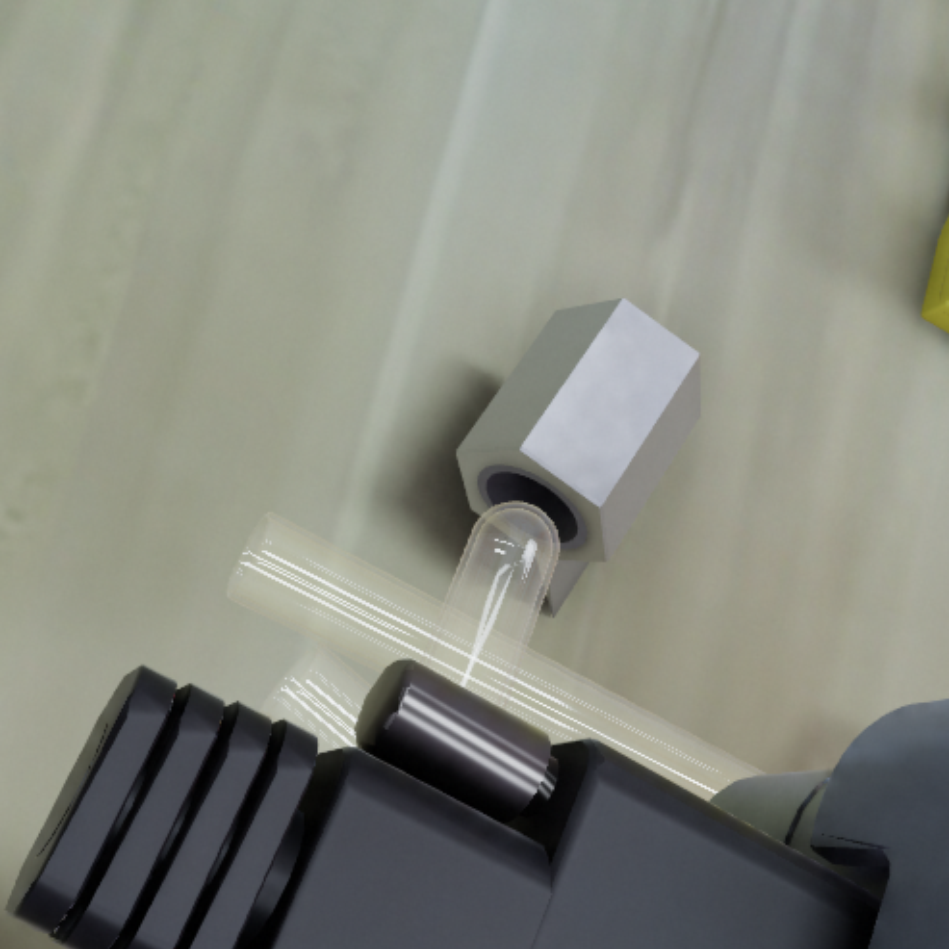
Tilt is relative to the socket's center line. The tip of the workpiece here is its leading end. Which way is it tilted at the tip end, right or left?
left

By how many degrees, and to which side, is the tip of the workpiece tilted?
12° to the left

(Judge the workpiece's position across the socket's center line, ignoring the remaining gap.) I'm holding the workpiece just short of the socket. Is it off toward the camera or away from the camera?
It's off toward the camera.

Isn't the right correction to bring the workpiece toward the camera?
No

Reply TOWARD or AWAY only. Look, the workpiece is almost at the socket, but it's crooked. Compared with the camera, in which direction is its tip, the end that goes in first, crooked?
AWAY

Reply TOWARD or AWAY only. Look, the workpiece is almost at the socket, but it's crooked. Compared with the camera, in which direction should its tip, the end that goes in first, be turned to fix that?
TOWARD

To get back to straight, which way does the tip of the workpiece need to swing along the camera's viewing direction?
Toward the camera
